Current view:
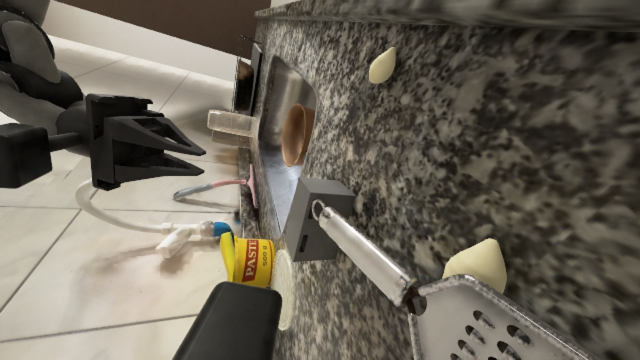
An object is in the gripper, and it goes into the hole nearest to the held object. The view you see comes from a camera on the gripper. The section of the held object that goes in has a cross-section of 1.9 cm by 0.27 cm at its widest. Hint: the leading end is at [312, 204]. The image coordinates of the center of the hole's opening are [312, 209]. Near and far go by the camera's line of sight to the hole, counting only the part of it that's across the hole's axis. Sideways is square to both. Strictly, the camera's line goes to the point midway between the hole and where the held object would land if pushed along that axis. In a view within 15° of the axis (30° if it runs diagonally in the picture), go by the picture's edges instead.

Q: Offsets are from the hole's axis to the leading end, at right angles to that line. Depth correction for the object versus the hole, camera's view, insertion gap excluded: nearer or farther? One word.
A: farther
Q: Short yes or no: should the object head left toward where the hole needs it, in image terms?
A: Yes
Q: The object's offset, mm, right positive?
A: 3 mm
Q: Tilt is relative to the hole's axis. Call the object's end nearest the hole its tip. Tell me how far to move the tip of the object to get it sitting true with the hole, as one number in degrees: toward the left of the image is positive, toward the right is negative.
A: -8°
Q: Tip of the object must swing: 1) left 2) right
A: 2
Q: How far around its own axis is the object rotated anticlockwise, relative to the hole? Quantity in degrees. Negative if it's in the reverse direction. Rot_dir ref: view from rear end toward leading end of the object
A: -2
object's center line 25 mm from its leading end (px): [326, 216]
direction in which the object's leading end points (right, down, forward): [-0.49, -0.35, 0.80]
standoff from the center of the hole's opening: 0 mm
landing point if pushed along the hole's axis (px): [312, 204]
